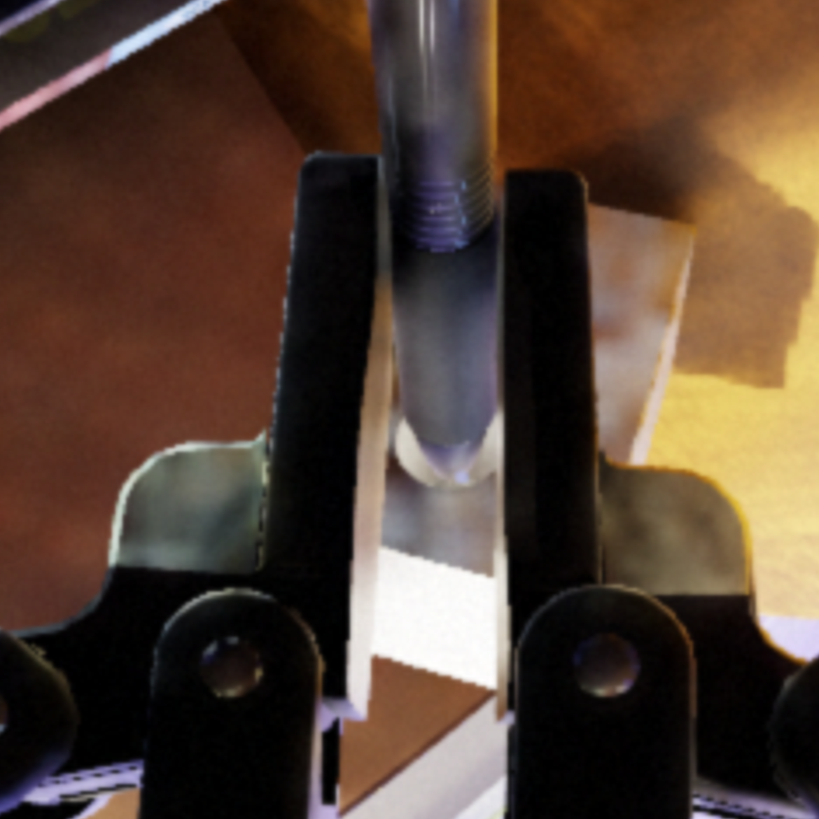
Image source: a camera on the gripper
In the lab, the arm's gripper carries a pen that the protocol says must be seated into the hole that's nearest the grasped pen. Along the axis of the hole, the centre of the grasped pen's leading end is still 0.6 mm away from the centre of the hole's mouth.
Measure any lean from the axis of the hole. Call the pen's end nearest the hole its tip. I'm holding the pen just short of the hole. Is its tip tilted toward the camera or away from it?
Away from the camera.
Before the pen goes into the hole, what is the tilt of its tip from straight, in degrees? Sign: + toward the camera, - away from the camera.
-4.6°
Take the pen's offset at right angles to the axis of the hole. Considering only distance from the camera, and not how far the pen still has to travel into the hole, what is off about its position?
It is too close to the camera
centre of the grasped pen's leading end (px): (452, 480)
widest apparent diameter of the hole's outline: 110 px
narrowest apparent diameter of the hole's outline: 91 px
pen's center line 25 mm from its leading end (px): (448, 391)
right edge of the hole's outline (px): (505, 439)
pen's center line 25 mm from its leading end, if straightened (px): (449, 376)
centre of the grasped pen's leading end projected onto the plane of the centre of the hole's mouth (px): (452, 482)
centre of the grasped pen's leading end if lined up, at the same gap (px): (450, 439)
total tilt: 4.6°
